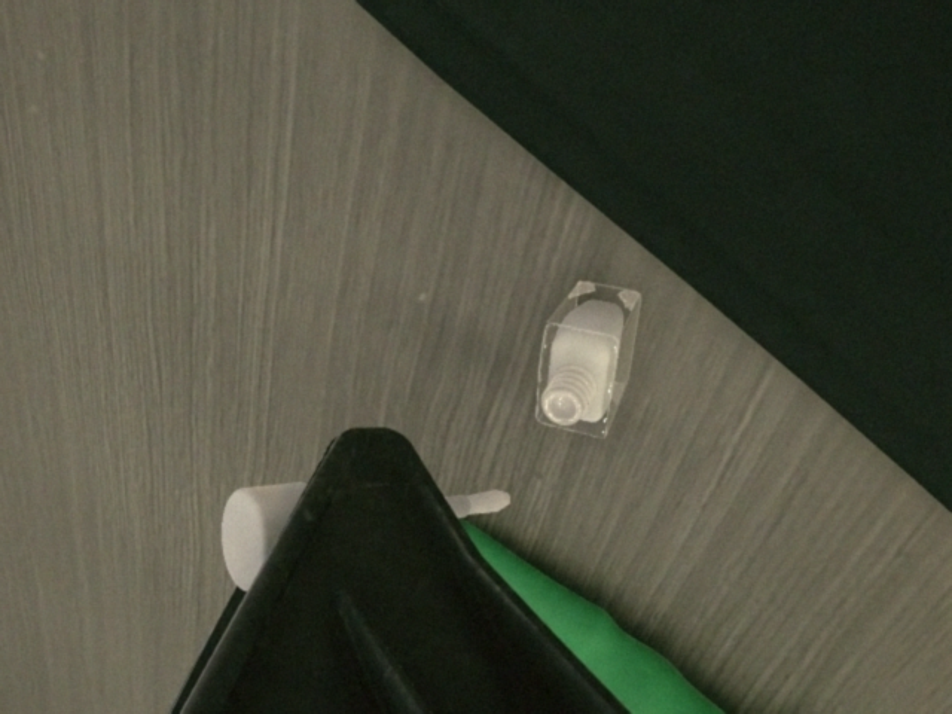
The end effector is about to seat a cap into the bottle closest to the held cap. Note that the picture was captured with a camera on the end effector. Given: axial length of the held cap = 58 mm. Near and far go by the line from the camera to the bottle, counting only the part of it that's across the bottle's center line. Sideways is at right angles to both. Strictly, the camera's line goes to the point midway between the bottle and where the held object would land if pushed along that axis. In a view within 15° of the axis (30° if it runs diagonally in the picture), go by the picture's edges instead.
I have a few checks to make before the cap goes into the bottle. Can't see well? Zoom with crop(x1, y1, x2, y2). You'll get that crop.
crop(340, 310, 610, 580)
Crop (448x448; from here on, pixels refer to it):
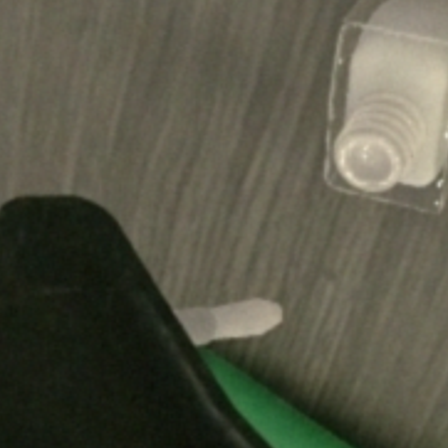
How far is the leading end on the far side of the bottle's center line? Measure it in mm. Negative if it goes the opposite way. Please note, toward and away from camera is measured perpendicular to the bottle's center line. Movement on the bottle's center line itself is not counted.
-1.6
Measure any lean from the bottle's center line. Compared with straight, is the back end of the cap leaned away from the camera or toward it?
Toward the camera
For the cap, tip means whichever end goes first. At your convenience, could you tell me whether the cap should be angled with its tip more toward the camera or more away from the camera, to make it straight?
Toward
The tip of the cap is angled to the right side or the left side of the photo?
It is angled to the right side.
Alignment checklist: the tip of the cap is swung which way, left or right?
right
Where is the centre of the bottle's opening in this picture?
[367, 164]
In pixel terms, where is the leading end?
[276, 313]
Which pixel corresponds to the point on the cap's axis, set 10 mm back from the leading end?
[216, 323]
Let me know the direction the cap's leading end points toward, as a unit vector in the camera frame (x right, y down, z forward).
[0.75, 0.01, 0.67]
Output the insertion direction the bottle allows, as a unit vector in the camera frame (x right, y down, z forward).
[0.38, -0.45, 0.81]
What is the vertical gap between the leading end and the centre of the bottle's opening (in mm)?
39.5 mm
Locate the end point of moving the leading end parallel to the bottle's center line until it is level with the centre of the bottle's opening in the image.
[367, 154]
